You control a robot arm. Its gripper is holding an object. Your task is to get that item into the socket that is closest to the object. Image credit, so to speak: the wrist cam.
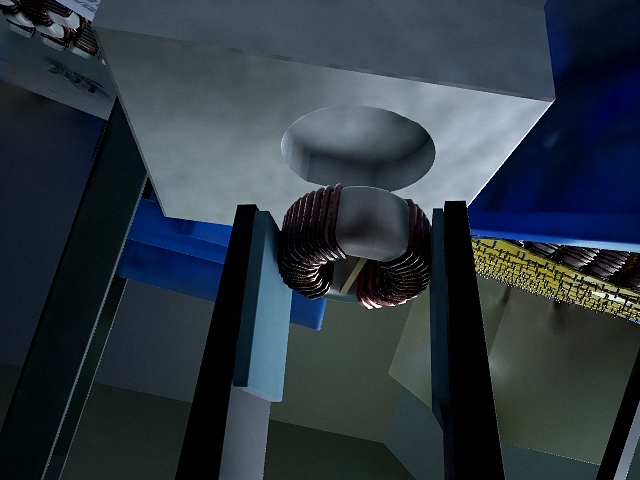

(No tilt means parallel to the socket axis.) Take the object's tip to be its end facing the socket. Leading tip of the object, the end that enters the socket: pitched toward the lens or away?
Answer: Away
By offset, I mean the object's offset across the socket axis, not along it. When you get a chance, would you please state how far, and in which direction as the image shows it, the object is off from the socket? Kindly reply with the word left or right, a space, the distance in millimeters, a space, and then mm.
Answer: right 1.2 mm
